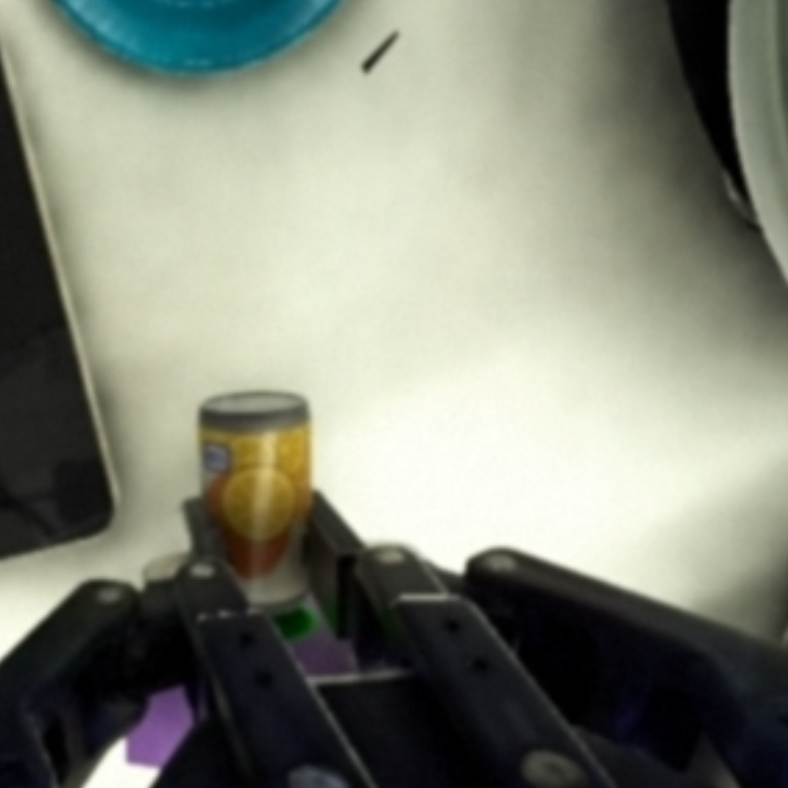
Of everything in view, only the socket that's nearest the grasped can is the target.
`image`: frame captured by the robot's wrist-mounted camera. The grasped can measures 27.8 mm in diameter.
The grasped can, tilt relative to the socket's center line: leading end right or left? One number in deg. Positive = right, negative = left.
4

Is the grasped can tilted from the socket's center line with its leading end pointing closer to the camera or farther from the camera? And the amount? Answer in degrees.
Farther, 7°

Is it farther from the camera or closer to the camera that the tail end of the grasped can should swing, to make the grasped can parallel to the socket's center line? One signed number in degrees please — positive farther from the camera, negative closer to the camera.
7

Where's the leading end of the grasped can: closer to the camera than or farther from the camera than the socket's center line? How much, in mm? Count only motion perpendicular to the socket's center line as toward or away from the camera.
Closer, 0.1 mm

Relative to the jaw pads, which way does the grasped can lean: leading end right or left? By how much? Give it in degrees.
0°
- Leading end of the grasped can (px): (257, 591)
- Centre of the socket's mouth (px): (255, 614)
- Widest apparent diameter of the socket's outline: 110 px
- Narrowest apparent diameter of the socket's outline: 43 px
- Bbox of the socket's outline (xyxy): [201, 594, 310, 638]
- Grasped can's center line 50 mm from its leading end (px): (253, 404)
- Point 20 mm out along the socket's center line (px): (259, 542)
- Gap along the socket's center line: 6.6 mm
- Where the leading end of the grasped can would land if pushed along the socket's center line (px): (255, 614)
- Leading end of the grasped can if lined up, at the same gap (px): (256, 590)
